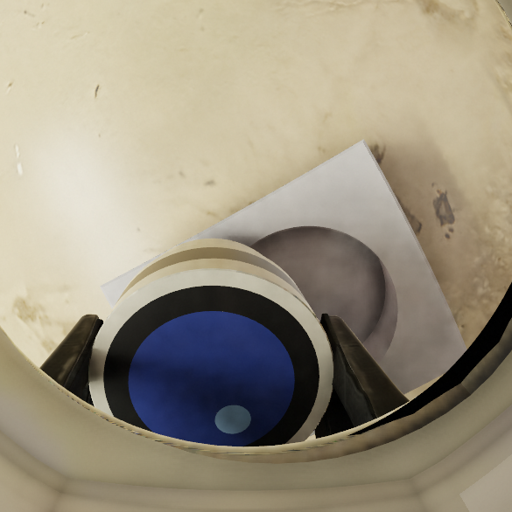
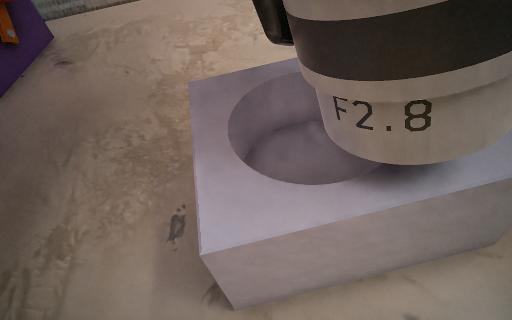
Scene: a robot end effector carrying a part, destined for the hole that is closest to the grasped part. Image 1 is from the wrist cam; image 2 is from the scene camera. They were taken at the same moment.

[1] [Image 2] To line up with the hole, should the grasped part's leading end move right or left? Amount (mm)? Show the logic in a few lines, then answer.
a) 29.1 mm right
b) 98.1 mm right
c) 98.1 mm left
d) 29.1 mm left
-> Leading end at (408, 105), hole at (310, 117)
Gap along the axis ≈ 10.3 mm
Pushed straight in, it lands at (400, 131)
Its miss has a component of 91.2 px right
Scale that way ≈ 3.13 px/mm
Offset = 91.2 / 3.13 = 29.1 mm
=> d
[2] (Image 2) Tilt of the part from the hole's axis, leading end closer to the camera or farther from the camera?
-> Closer
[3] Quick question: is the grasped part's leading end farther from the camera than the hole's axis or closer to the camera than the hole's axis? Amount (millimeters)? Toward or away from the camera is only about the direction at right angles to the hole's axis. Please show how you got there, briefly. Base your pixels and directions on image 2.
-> Image 2: leading end at (408, 105), hole at (310, 117)
Image 1: leading end at (211, 315), hole at (306, 317)
Let g be the gap along the axis, d the offset away from image 2's camera, and s the offset to the right in image 2
s ≈ 29.1 mm
In image 2 it looks 2.4 mm out along the axis: 0.76 g + 0.63 d - 0.12 s = 2.4
In image 1 it looks 1.1 mm out along the axis: 0.31 g + 0.95 d + 0.03 s = 1.1
Solving: g = 10.4 mm, d = -3.1 mm
=> Closer, 3.1 mm
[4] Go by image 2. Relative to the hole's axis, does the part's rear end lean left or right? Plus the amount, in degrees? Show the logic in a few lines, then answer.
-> Leading end at (408, 105)
20 mm back along its center line: (408, 39)
If it were straight, that would be at (428, 39)
The difference has a component of 19.9 px left
At about 4.54 px/mm, that's 19.9 / 4.54 = 4.4 mm
Its rear end leans asin(4.4 / 20) = 13° that way, so its leading end points right
=> Left, 13°
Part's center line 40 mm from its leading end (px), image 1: (211, 374)
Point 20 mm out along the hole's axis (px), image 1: (305, 339)
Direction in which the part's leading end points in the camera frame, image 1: [0.06, -0.05, 1.00]
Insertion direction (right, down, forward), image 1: [0.28, -0.02, 0.96]
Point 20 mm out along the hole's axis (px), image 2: (310, 66)
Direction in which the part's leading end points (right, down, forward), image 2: [0.33, 0.71, 0.62]
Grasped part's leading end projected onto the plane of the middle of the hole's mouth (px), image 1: (218, 305)
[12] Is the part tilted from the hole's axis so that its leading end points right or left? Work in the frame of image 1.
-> Left
